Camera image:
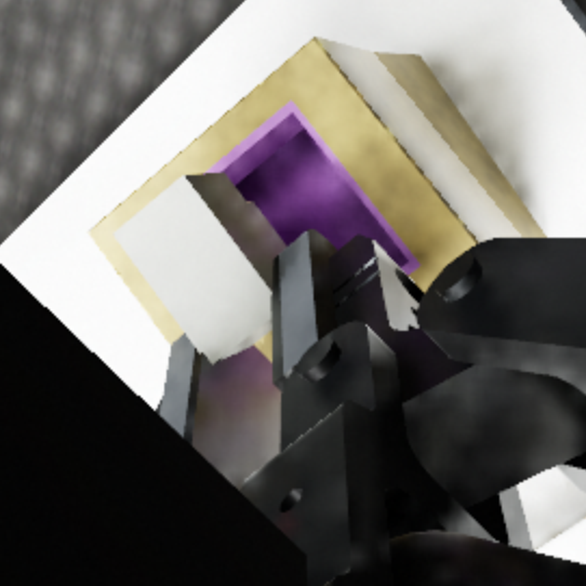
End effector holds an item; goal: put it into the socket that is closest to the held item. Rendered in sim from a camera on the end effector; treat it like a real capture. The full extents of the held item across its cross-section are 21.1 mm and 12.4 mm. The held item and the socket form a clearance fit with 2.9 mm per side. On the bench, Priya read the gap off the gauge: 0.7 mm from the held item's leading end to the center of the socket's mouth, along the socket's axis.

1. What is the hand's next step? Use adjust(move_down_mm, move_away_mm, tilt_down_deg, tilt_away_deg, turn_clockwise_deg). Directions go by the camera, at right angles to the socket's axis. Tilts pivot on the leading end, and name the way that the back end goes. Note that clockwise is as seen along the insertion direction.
adjust(-2.6, -7.0, -1, 0, 0)
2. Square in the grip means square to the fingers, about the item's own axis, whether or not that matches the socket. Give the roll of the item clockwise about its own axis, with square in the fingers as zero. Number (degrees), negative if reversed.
1
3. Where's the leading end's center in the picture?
(257, 253)
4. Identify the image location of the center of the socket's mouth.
(301, 225)
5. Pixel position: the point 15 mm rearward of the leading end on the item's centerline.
(224, 262)
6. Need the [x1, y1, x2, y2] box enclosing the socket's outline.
[198, 111, 409, 340]
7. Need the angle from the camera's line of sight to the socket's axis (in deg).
16
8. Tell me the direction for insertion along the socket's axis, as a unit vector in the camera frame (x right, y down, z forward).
[0.29, 0.02, 0.96]
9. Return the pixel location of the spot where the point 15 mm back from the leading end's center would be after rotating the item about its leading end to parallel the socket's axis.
(224, 261)
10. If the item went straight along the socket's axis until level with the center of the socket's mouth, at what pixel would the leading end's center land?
(259, 253)
